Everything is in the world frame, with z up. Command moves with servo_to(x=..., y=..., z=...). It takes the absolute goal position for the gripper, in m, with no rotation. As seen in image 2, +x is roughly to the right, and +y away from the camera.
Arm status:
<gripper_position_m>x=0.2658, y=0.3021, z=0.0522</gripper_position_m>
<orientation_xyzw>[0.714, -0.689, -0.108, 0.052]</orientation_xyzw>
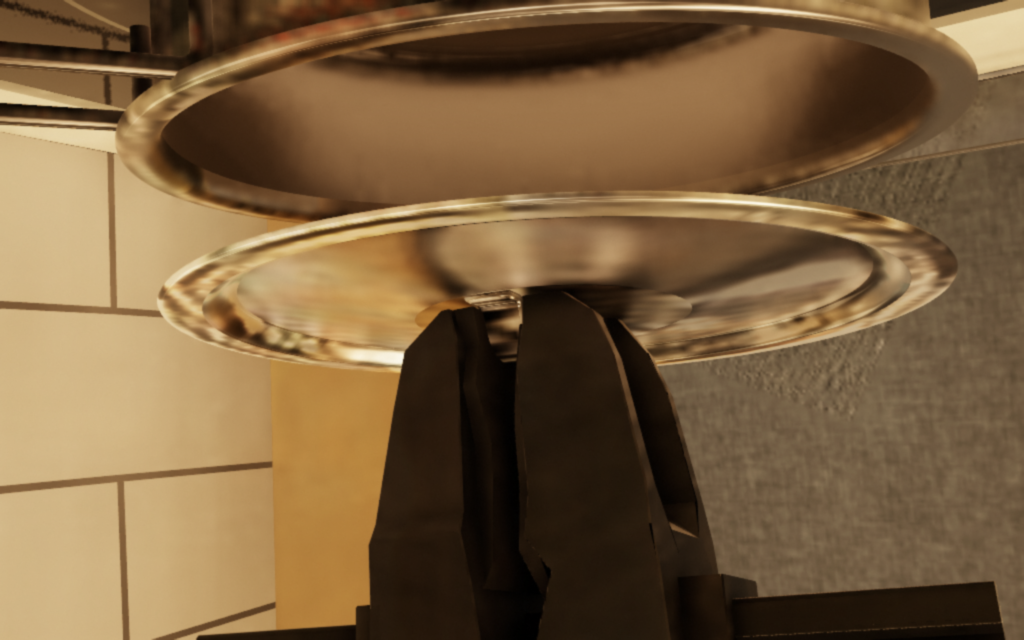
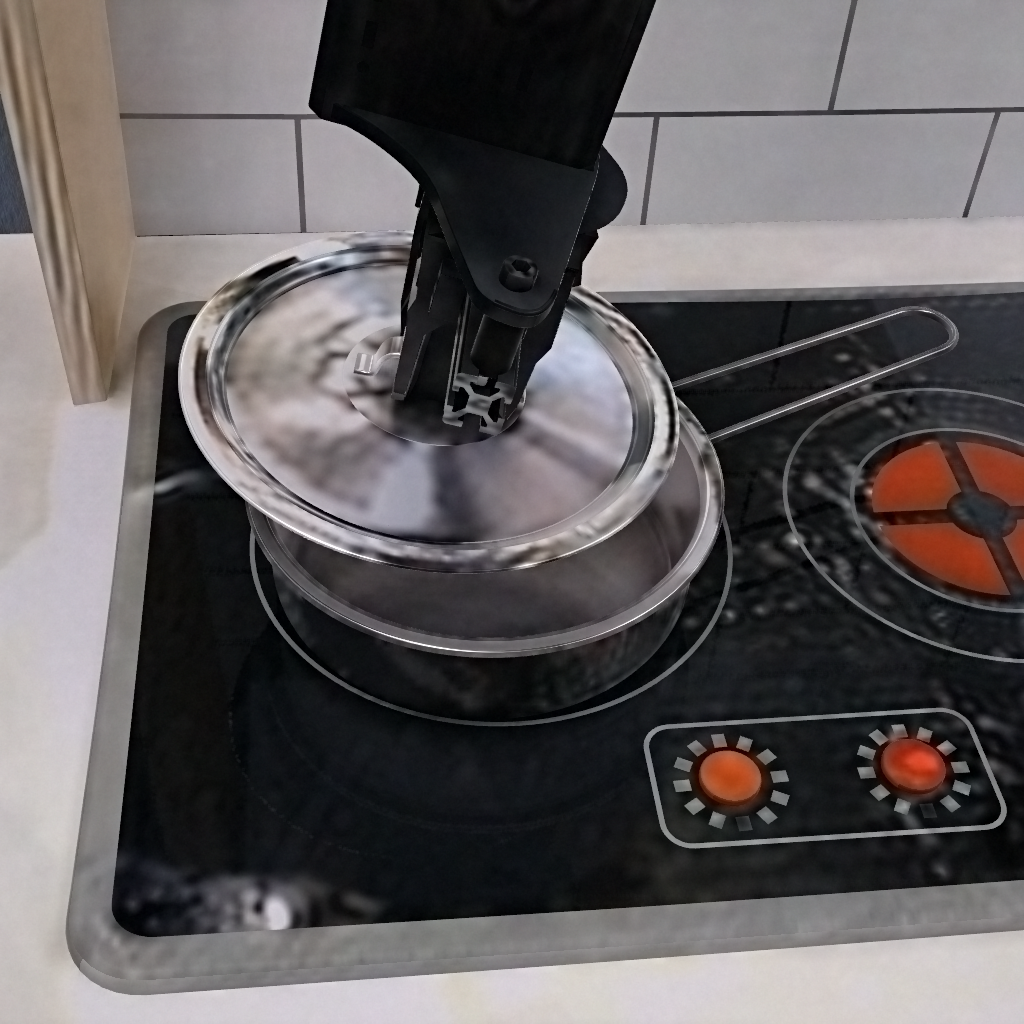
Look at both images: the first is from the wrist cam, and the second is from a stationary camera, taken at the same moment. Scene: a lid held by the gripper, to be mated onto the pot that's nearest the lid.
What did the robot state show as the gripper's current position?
x=0.2658, y=0.3021, z=0.0522

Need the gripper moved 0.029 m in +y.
servo_to(x=0.2658, y=0.3311, z=0.0522)

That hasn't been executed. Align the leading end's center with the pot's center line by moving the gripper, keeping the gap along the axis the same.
servo_to(x=0.2776, y=0.2981, z=0.0522)
